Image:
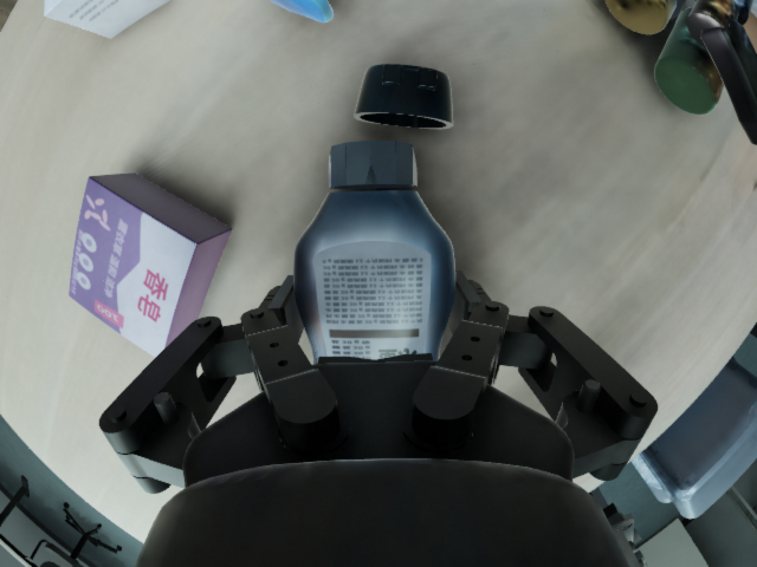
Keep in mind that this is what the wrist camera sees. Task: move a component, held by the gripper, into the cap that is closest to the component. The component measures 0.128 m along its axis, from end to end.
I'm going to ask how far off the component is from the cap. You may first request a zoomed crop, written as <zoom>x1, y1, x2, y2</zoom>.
<zoom>180, 70, 520, 410</zoom>
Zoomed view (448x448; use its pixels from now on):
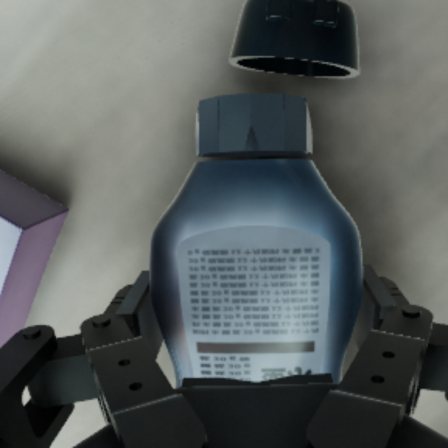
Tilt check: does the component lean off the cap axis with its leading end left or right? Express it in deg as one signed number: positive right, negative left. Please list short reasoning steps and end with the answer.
Leading end at (252, 102)
50 mm back along its center line: (255, 264)
If it were straight, that would be at (239, 259)
The difference has a component of 16.7 px right
At about 3.14 px/mm, that's 16.7 / 3.14 = 5.3 mm
Its back end leans asin(5.3 / 50) = 6° that way, so its leading end points left
=> -6
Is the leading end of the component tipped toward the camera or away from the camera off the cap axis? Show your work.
If it were straight, the component would be seen about 87° from end-on
It's seen about 80° from end-on
Its back end leans 87 - 80 = 7° toward the camera, so its leading end points away from the camera
=> Away
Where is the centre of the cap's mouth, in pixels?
(293, 67)
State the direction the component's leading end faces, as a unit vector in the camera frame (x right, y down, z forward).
[-0.02, -0.97, -0.23]
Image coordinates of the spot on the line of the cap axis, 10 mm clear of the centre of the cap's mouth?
(290, 99)
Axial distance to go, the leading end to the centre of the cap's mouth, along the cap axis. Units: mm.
12.2 mm
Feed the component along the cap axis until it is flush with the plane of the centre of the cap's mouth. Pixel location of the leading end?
(256, 64)
